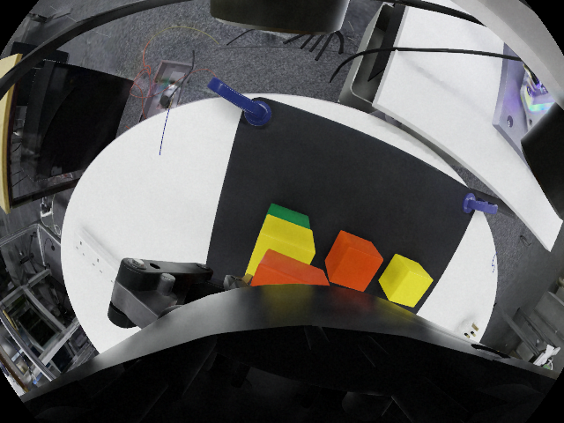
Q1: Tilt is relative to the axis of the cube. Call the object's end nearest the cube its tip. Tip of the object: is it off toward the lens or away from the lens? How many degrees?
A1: Away from the lens, 15.3°

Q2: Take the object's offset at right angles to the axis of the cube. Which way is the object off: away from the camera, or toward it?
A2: away

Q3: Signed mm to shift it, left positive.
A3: 7 mm

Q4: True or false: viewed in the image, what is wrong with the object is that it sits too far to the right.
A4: True
